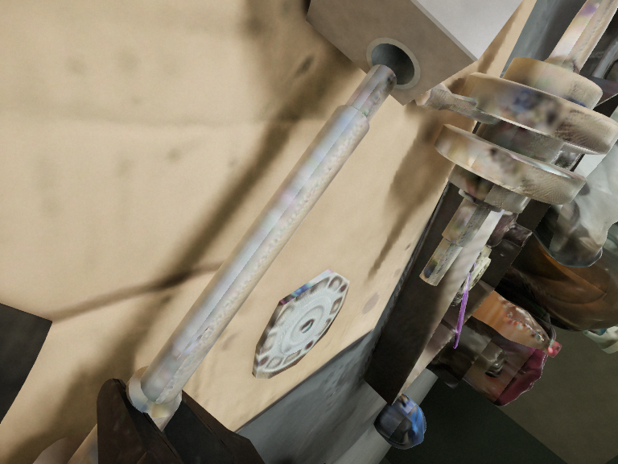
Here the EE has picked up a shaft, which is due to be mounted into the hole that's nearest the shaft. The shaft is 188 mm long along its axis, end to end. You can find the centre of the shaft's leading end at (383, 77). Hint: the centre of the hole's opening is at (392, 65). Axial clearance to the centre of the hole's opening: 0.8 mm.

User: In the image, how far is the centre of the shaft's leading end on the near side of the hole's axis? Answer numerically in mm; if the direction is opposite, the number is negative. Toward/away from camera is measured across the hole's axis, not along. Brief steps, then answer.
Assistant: Leading end at (383, 77), hole at (392, 65)
Gap along the axis ≈ 0.8 mm
Pushed straight in, it lands at (384, 75)
Its miss has a component of 11.9 px to the far side
Scale that way ≈ 1.72 px/mm
Offset = 11.9 / 1.72 = 6.9 mm
Answer: -6.9
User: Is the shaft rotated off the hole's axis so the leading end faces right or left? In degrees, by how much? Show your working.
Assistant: Leading end at (383, 77)
50 mm back along its center line: (287, 210)
If it were straight, that would be at (285, 208)
The difference has a component of 2.8 px right
At about 3.31 px/mm, that's 2.8 / 3.31 = 0.8 mm
Its back end leans asin(0.8 / 50) = 1° that way, so its leading end points left
Answer: left, 1°
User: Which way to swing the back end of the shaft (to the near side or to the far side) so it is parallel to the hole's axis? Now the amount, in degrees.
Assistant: far side, 1°
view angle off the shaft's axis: 63°
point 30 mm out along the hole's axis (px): (329, 149)
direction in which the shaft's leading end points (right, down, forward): [0.58, -0.81, 0.02]
